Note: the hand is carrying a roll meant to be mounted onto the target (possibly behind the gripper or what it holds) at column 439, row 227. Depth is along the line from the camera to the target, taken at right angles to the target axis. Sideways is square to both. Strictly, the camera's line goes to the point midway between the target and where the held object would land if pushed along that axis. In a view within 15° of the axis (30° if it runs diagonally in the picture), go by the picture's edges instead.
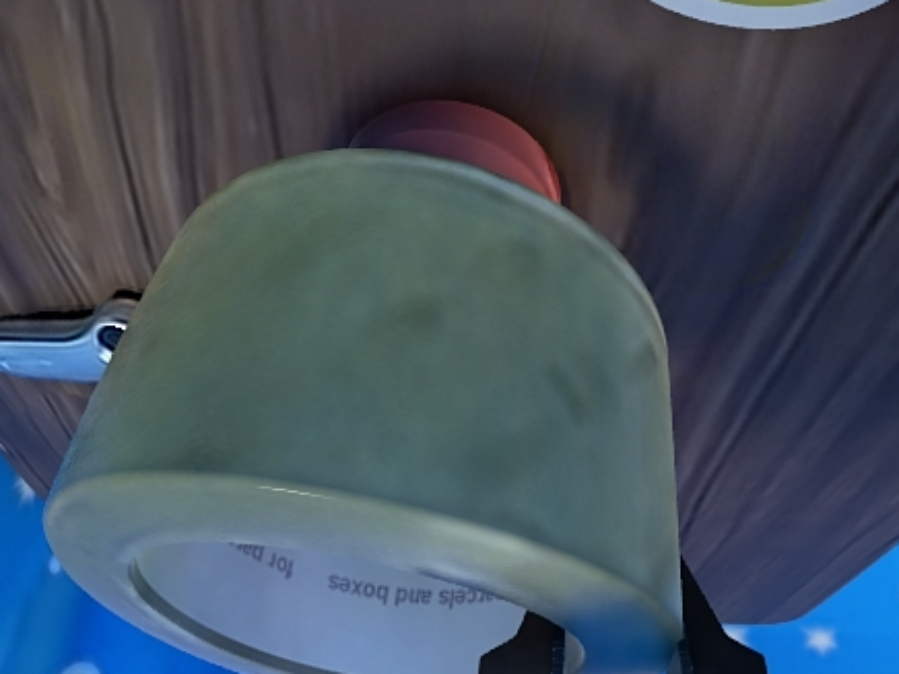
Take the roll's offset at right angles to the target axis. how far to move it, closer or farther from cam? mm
farther, 12 mm
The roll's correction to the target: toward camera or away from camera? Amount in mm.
Away from camera, 12 mm.
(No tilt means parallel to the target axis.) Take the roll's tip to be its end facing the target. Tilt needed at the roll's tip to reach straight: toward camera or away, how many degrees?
Toward, 2°
